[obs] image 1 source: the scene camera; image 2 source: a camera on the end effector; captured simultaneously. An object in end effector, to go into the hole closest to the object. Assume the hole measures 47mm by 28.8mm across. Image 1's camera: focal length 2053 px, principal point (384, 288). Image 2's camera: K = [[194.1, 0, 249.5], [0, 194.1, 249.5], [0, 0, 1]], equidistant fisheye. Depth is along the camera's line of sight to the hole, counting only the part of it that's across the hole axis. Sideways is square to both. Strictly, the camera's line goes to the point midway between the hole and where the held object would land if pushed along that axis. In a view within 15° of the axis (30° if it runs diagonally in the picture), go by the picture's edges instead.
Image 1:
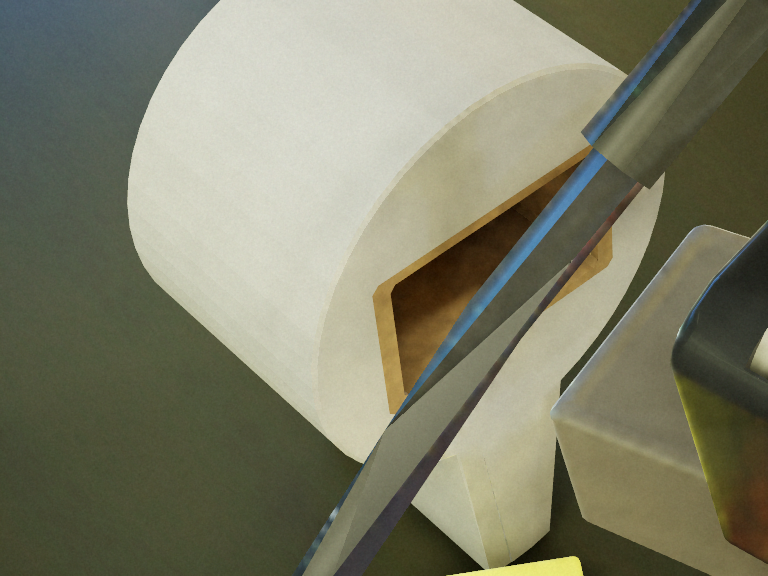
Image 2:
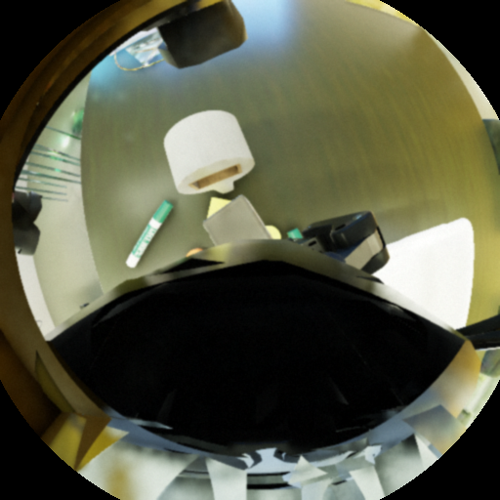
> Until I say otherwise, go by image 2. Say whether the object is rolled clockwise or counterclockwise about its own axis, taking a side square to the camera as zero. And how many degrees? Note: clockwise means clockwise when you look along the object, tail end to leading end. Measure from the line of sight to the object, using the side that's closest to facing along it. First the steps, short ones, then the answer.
Across its leading end, its midline runs from (207, 223) to (244, 196)
Square to the camera, that would run from (205, 222) to (245, 197)
So it's rolled about 10° counterclockwise
Final answer: Counterclockwise, 10°

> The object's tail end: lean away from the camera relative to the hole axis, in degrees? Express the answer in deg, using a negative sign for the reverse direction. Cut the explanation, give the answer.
-10

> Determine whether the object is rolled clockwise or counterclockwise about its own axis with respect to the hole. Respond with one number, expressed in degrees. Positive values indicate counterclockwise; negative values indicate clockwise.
+6

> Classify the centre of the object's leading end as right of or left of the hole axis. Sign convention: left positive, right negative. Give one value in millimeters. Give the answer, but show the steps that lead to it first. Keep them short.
Leading end at (225, 210), hole at (216, 177)
Gap along the axis ≈ 36.1 mm
Pushed straight in, it lands at (213, 176)
Its miss has a component of 2.3 px left
Scale that way ≈ 1.0 px/mm
Offset = 2.3 / 1.0 = 2.3 mm
Final answer: +2.3

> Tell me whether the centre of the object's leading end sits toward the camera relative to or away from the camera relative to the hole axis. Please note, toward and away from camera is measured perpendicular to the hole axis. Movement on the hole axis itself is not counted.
Toward

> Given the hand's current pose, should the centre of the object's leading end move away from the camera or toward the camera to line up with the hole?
Away

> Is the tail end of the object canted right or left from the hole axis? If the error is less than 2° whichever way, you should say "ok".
Right

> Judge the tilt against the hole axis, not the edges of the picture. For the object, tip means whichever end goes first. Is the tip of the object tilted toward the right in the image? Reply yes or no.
no

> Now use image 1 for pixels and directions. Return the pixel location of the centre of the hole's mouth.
(499, 275)

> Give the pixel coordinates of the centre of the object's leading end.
(636, 368)

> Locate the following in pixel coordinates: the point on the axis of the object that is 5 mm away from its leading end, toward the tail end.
(662, 377)

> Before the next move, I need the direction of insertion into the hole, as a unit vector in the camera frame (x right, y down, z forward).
[-0.63, -0.52, 0.58]

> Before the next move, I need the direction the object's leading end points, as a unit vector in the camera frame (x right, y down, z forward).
[-0.77, -0.29, 0.57]

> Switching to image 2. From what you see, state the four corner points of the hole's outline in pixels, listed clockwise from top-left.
(191, 183), (236, 165), (239, 173), (199, 189)

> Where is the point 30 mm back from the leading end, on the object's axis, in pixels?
(241, 236)

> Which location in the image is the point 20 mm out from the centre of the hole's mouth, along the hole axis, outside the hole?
(222, 195)

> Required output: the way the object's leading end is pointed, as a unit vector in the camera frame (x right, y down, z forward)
[-0.53, -0.85, 0.06]

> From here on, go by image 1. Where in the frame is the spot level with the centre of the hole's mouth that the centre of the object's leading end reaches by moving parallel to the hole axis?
(490, 256)
